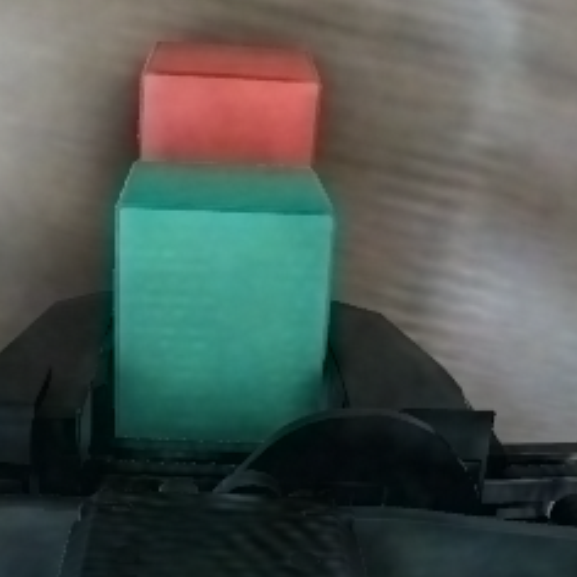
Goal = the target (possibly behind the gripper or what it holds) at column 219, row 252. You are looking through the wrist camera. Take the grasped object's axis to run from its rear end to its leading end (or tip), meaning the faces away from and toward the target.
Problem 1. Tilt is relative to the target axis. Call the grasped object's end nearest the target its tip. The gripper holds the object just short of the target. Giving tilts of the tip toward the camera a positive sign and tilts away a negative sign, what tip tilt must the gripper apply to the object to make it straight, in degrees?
+5°
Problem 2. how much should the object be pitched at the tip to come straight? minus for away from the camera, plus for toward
+5°
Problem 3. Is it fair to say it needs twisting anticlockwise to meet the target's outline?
No
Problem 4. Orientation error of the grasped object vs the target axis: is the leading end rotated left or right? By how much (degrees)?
Left, 1°
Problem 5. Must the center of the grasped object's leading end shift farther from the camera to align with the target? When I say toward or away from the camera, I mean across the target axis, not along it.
No
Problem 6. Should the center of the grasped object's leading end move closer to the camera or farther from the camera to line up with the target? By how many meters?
Closer, 0.0132 m
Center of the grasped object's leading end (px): [216, 336]
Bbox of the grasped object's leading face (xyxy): [130, 158, 315, 490]
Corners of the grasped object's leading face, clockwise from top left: [131, 158], [315, 165], [291, 490], [130, 485]
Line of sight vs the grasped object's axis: 23°
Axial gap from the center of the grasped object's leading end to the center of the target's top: 0.0053 m
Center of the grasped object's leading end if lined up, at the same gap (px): [218, 264]
